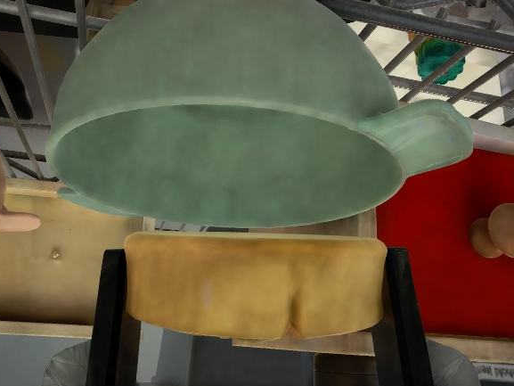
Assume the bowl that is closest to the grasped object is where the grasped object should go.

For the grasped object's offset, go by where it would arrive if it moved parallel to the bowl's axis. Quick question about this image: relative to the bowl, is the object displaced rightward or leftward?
It's displaced rightward.
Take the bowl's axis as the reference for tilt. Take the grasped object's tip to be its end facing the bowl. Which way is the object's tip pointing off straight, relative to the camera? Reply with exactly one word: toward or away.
toward
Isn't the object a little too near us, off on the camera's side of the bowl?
Yes
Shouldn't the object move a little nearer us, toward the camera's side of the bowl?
No
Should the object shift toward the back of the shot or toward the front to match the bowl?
Toward the back
